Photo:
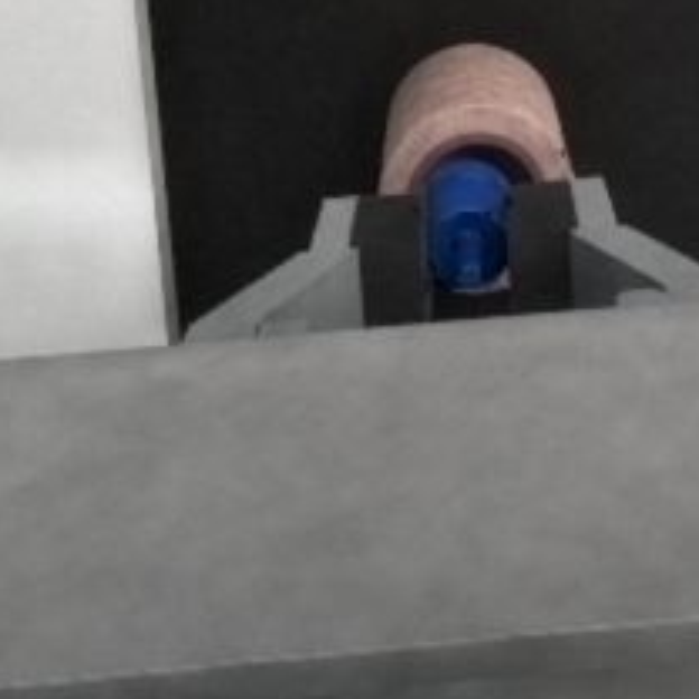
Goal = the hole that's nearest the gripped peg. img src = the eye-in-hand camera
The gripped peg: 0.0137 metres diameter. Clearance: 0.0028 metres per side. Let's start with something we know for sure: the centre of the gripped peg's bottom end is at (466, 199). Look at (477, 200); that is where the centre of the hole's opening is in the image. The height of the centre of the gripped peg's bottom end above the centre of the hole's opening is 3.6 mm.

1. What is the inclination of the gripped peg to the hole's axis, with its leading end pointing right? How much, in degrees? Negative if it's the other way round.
+1

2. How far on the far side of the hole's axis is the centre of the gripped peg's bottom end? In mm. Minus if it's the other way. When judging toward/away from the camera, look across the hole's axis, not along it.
-2.1

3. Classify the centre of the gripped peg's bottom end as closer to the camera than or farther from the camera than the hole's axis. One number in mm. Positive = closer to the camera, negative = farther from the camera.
+2.1
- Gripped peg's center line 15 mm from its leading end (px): (467, 251)
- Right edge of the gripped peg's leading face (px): (510, 196)
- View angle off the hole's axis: 26°
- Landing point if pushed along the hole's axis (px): (466, 189)
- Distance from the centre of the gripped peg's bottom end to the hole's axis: 2.6 mm
